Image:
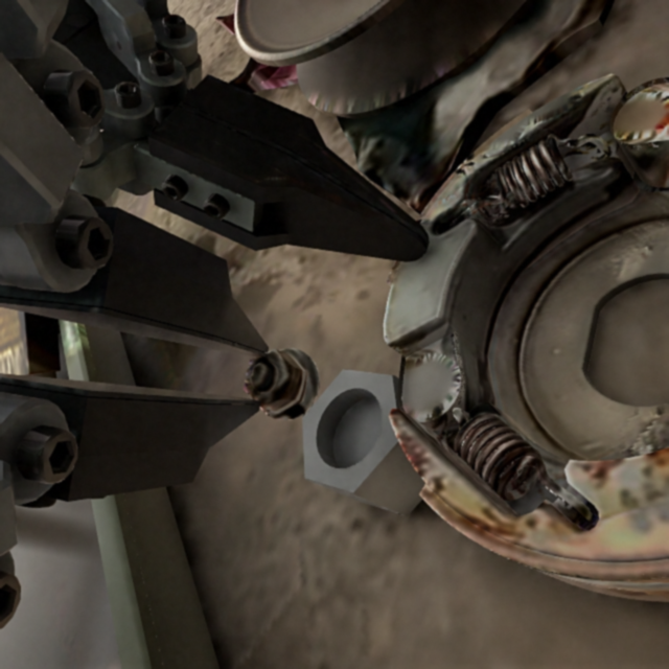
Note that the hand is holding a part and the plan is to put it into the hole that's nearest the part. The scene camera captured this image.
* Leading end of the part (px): (287, 384)
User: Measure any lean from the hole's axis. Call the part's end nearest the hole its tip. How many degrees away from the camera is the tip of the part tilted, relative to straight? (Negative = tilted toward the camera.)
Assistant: 21°
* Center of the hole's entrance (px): (347, 427)
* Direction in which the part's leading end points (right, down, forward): [0.42, 0.22, 0.88]
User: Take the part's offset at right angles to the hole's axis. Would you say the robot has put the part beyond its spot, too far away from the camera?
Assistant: No
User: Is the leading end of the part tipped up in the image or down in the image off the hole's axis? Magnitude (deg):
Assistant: Up, 5°
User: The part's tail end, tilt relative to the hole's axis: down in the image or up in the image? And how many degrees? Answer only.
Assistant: Down, 5°
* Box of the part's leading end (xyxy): [256, 349, 320, 420]
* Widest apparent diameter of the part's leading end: 73 px
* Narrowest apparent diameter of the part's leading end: 63 px
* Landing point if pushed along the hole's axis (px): (357, 421)
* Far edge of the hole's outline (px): (322, 413)
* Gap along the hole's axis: 22.6 mm
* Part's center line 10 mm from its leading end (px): (262, 376)
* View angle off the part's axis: 30°
